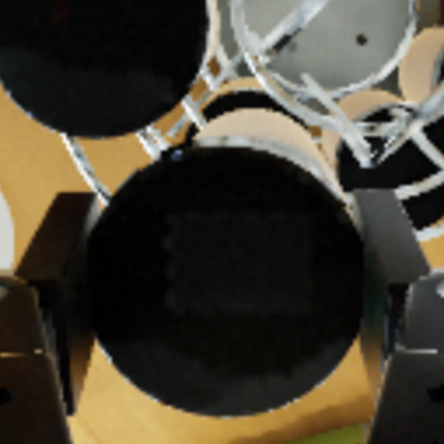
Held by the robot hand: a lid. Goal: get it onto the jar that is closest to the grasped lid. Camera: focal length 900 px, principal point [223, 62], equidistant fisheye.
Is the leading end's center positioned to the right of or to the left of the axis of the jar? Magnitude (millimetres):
4.7 mm left
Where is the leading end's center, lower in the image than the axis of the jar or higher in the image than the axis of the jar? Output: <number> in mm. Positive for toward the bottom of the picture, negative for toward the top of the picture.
-4.4
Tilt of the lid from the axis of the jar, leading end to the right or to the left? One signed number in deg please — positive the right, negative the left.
0
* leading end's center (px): [226, 267]
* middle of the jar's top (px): [254, 236]
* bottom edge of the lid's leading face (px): [226, 390]
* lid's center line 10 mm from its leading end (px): [224, 284]
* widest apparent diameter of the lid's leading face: 267 px
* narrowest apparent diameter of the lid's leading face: 254 px
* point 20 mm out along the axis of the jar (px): [254, 260]
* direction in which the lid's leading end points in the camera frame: [0.04, -0.04, 1.00]
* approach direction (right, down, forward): [0.03, -0.04, 1.00]
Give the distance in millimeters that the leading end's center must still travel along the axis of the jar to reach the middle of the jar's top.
Hard to tell from nearly end-on: probably 24 to 44 mm. A side view would settle it.
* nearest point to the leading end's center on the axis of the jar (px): [254, 292]
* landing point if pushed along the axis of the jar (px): [231, 216]
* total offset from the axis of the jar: 6.4 mm
